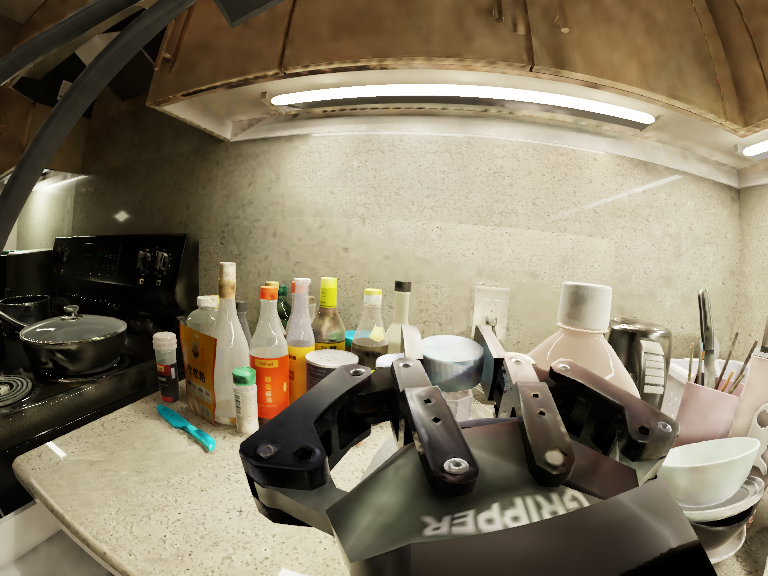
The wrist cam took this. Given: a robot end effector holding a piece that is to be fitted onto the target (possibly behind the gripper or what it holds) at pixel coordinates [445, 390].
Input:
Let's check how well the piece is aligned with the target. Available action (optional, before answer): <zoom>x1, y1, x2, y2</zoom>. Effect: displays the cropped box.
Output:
<zoom>380, 330, 500, 450</zoom>
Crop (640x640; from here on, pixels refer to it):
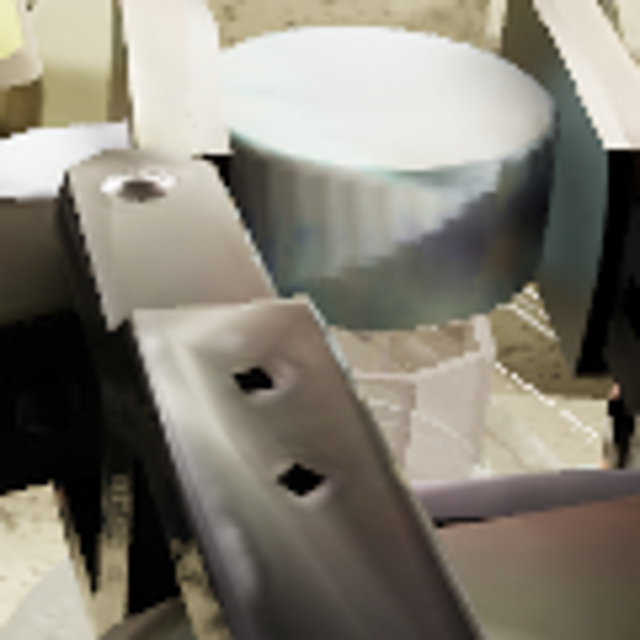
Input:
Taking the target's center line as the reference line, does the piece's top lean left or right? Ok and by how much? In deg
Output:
0.5° left
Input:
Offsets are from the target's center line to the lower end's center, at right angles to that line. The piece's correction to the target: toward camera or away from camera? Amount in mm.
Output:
Toward camera, 2 mm.
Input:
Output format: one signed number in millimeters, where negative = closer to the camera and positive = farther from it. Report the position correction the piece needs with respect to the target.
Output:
-2
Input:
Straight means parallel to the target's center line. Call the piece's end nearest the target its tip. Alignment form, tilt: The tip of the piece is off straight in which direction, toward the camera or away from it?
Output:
The tip is off straight by 8.8° away from the camera.
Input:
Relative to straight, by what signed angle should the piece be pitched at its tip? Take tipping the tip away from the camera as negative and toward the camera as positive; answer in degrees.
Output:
+8.8°
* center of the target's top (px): (350, 320)
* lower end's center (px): (359, 239)
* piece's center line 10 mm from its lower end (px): (370, 138)
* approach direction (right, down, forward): [-0.06, 0.99, 0.10]
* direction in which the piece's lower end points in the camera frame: [-0.02, 0.97, 0.24]
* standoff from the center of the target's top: 7 mm
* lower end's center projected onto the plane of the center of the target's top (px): (350, 310)
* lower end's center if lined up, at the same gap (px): (359, 248)
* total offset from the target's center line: 2 mm
